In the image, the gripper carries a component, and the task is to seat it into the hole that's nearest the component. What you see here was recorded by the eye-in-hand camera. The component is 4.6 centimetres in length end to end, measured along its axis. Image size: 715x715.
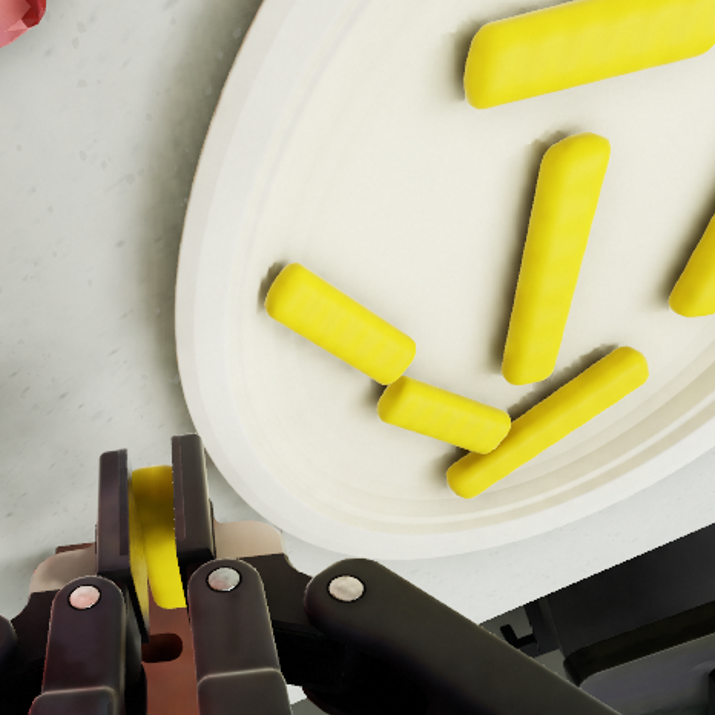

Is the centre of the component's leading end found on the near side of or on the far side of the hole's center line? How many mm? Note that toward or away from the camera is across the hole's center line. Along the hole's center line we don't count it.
2 mm to the far side
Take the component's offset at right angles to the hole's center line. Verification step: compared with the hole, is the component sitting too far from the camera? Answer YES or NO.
YES
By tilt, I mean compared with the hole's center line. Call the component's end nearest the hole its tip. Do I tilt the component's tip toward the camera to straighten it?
Yes.
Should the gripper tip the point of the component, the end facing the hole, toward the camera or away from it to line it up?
Toward the camera
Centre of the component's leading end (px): [177, 597]
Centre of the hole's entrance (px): [159, 647]
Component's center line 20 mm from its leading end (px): [167, 552]
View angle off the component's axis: 34°
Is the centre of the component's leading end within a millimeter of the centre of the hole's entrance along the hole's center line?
No
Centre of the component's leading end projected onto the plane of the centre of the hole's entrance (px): [184, 637]
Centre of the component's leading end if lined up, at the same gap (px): [150, 608]
